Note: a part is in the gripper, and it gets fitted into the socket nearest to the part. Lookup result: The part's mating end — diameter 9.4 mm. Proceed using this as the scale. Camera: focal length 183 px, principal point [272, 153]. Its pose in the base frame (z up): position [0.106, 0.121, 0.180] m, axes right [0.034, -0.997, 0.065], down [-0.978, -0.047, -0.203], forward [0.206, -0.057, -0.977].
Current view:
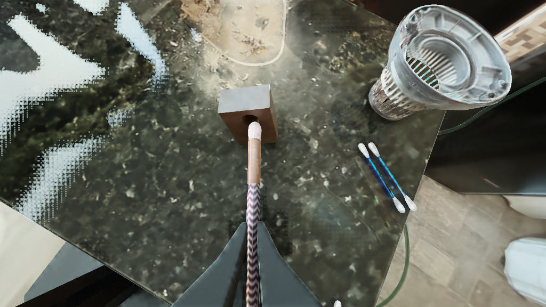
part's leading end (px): [255, 122]
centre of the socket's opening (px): [250, 120]
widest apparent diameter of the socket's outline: 18 px
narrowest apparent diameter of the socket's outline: 10 px
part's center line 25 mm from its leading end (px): [254, 153]
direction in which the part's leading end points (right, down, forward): [-0.03, -0.90, 0.43]
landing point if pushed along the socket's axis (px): [255, 118]
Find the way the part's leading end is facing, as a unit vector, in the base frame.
[0.97, 0.05, -0.23]
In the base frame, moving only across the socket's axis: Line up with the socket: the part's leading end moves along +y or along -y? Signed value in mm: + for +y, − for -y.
4
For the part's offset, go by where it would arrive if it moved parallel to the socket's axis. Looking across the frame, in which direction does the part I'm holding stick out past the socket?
To the right.
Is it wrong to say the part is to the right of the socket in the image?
No
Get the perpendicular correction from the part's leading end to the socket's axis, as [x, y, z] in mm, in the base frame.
[-0.5, 3.8, -1.7]
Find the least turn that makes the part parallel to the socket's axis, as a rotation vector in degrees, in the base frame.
[0, -1, -1]
